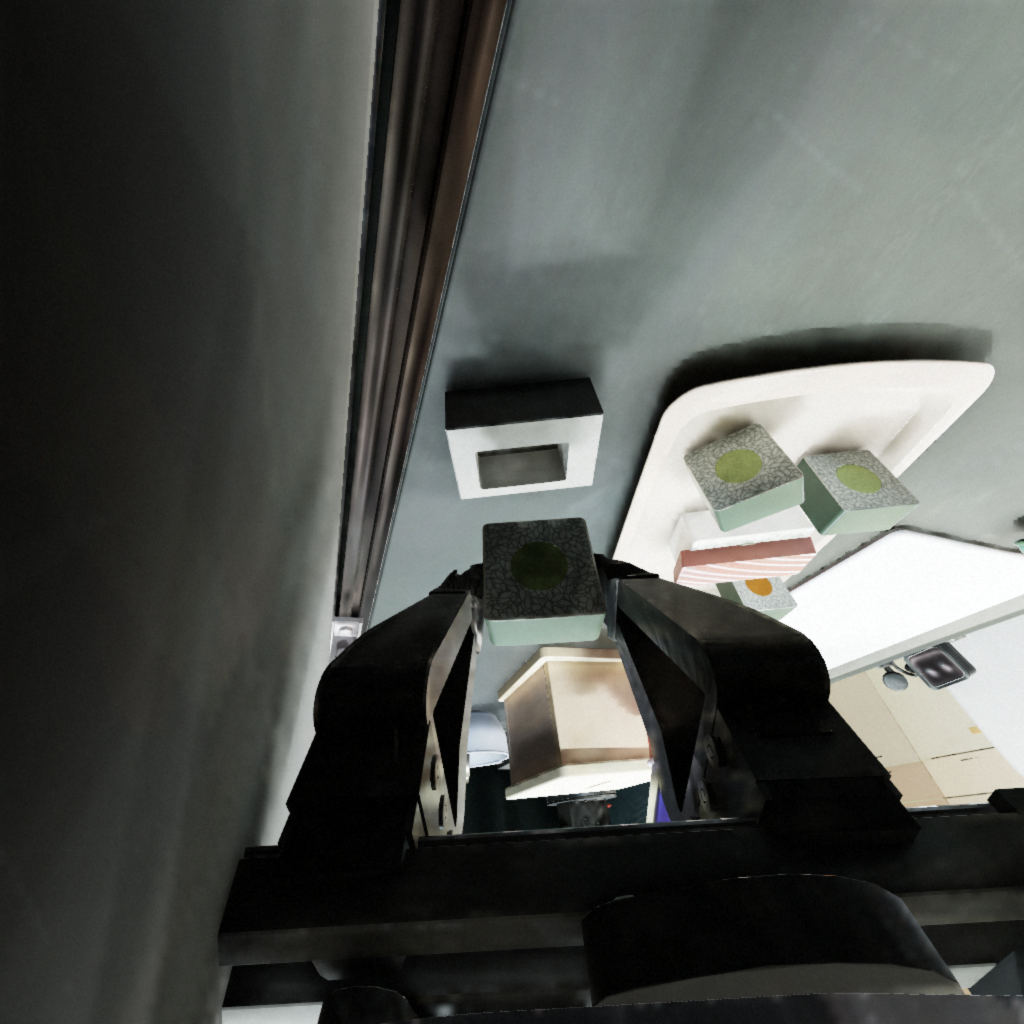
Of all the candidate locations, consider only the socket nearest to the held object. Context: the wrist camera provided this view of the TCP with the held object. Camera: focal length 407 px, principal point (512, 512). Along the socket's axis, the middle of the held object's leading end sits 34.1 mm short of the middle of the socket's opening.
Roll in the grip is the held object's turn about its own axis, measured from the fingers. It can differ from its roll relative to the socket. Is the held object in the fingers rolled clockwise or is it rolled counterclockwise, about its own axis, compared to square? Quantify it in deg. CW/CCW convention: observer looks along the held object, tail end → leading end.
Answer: counterclockwise, 1°
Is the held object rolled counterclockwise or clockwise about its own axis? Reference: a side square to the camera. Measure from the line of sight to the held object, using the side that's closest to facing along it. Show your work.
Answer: Across its leading end, its midline runs from (485, 538) to (582, 532)
Square to the camera, that would run from (485, 540) to (582, 531)
So it's rolled about 2° clockwise
Answer: clockwise
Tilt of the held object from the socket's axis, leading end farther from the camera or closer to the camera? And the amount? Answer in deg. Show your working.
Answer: If it were straight, the held object would be seen about 55° from end-on
It's seen about 55° from end-on
Its tail end leans 55 - 55 = 0°
Answer: 0°
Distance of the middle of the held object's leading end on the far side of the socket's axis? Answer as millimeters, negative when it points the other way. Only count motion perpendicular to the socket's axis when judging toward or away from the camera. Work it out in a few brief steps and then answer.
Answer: Leading end at (533, 535), socket at (522, 467)
Gap along the axis ≈ 34.1 mm
Pushed straight in, it lands at (522, 471)
Its miss has a component of 4.1 px farther from the camera
Scale that way ≈ 1.66 px/mm
Offset = 4.1 / 1.66 = 2.5 mm
Answer: 2.5
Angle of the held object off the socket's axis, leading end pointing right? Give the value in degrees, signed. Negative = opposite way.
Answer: 4
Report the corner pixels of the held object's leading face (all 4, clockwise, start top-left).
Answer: (482, 522), (584, 515), (580, 547), (488, 553)
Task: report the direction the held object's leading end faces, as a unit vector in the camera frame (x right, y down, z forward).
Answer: [-0.04, -0.79, 0.62]
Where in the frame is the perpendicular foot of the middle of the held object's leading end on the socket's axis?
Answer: (534, 531)
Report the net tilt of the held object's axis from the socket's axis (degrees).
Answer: 4°
